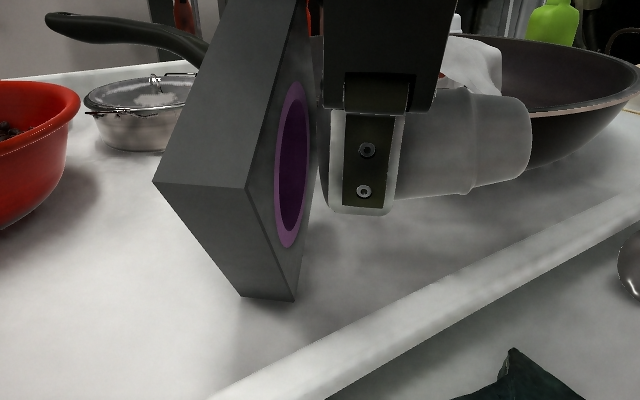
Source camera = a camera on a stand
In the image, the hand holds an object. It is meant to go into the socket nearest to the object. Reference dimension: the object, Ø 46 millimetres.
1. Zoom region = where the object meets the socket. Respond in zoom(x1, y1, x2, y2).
zoom(250, 0, 640, 390)
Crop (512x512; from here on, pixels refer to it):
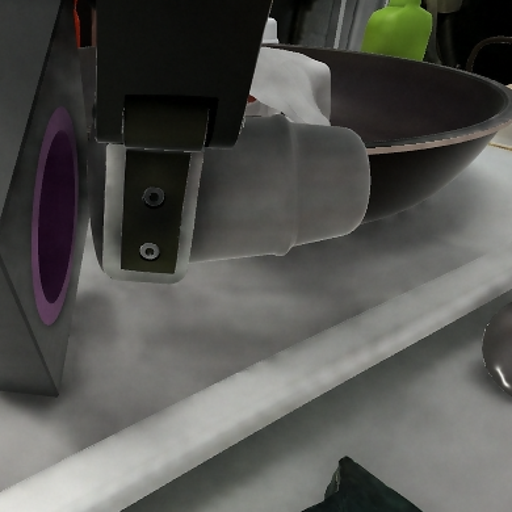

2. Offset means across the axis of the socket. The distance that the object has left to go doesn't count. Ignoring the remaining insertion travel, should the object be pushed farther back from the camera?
No.

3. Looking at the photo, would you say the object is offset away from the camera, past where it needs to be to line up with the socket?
Yes

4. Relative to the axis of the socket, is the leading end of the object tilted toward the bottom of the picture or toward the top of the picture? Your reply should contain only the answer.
down

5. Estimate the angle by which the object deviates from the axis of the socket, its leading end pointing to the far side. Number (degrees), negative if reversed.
3

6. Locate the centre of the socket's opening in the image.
(59, 218)

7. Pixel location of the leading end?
(102, 197)

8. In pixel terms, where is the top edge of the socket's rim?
(64, 130)

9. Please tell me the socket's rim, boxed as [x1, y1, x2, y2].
[37, 129, 74, 303]

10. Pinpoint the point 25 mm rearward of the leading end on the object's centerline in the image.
(187, 191)

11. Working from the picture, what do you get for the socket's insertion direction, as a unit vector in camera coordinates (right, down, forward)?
[-0.99, -0.08, 0.13]

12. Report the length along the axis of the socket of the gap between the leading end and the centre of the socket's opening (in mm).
10.0 mm

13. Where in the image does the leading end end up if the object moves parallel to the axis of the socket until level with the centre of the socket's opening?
(69, 195)

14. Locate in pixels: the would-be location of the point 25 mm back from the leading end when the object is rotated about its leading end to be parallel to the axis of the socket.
(187, 202)
